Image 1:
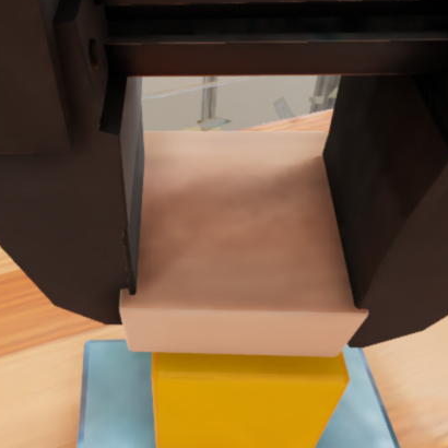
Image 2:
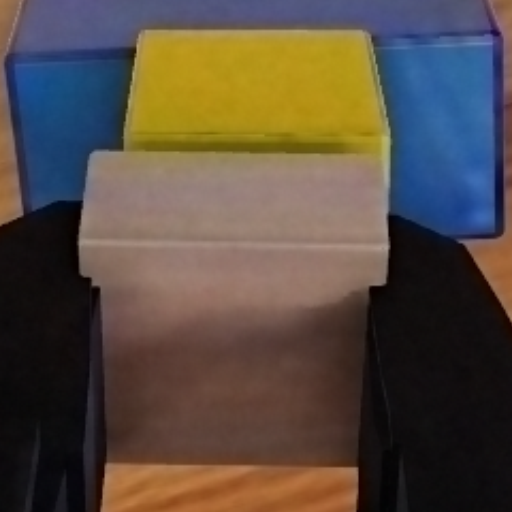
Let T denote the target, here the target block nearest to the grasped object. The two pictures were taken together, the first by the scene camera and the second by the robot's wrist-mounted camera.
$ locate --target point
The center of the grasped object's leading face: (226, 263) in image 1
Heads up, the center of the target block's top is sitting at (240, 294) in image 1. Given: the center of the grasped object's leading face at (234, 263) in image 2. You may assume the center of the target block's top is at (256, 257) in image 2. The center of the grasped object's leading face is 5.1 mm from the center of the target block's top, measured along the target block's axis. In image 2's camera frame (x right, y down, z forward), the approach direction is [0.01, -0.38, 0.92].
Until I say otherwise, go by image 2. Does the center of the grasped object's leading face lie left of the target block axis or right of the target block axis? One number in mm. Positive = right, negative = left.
-2
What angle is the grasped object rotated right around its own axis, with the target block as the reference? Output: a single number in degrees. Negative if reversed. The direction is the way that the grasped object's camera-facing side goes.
0.7
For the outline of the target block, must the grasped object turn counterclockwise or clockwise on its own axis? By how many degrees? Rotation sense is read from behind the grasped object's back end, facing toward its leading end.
counterclockwise, 0.7 degrees
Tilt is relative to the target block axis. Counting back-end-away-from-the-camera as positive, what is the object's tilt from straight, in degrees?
11.3 degrees
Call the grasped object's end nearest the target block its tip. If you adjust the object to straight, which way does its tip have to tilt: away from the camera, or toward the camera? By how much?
Away from the camera, 11.3 degrees
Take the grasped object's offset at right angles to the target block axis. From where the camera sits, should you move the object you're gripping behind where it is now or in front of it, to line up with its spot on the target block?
Behind
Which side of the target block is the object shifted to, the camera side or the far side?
The camera side, 2 mm.
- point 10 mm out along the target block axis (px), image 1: (246, 253)
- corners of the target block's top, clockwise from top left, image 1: (155, 229), (311, 230), (354, 381), (149, 376)
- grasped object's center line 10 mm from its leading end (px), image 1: (232, 228)
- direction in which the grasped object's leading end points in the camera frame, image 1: [0.05, 0.58, 0.81]
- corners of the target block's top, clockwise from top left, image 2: (121, 133), (393, 134), (384, 375), (127, 374)
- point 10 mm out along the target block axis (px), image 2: (257, 305)
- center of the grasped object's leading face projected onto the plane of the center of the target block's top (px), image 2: (234, 239)
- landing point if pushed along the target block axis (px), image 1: (224, 284)
